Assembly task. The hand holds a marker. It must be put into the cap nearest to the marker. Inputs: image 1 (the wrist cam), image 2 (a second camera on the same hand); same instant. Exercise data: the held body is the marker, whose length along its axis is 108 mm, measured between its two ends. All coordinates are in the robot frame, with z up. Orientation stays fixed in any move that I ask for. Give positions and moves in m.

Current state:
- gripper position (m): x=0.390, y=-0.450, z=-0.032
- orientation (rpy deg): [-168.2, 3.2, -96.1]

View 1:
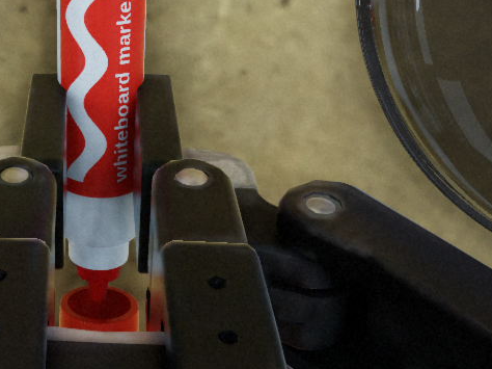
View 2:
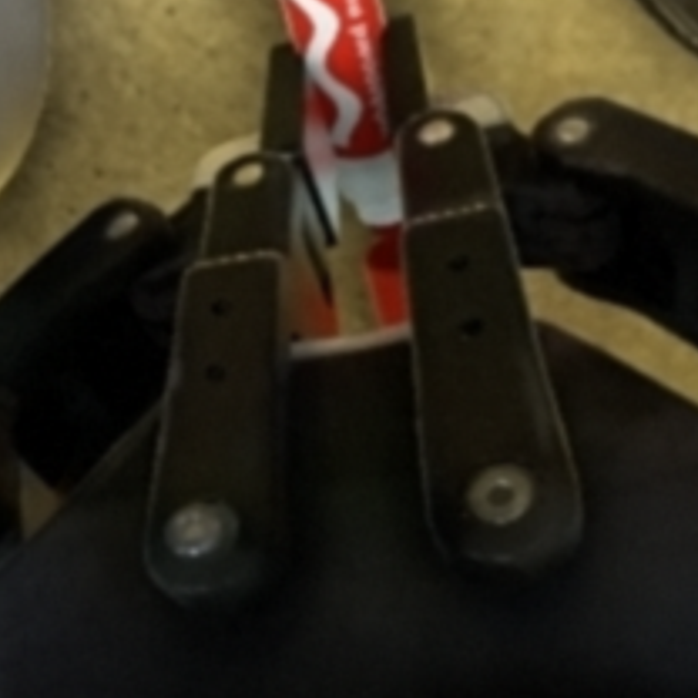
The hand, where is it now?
x=0.390, y=-0.450, z=-0.032
